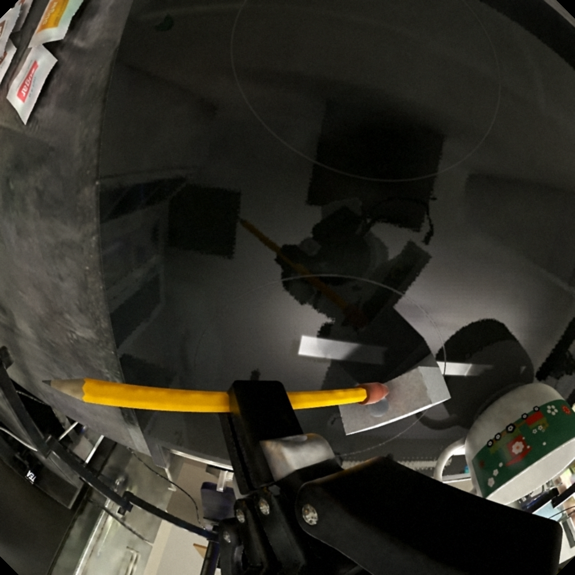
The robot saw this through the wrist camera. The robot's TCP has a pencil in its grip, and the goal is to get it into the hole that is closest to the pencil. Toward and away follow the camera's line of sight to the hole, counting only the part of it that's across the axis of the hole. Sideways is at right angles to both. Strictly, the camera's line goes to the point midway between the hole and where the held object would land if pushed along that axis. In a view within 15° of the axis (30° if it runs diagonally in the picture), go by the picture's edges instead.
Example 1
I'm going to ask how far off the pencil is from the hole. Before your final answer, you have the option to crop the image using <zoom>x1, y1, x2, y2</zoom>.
<zoom>290, 330, 410, 450</zoom>
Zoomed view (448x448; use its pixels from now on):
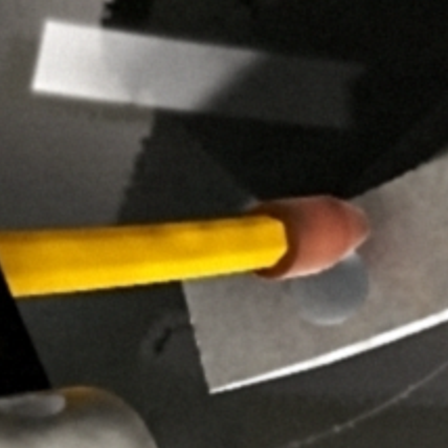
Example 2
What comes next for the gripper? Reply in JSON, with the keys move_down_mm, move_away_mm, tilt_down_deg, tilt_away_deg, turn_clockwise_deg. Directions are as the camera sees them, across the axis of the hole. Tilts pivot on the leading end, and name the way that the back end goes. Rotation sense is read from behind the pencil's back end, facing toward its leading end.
{"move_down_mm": 8.9, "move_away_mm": 5.8, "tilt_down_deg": -2, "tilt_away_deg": -4, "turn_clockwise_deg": 0}
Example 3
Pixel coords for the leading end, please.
[351, 229]
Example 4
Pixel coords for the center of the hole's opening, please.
[329, 286]
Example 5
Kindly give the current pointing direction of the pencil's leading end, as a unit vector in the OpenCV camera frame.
[0.80, 0.21, 0.57]
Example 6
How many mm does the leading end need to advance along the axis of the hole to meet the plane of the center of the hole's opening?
1.5 mm
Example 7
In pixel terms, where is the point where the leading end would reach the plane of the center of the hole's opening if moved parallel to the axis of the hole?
[355, 229]
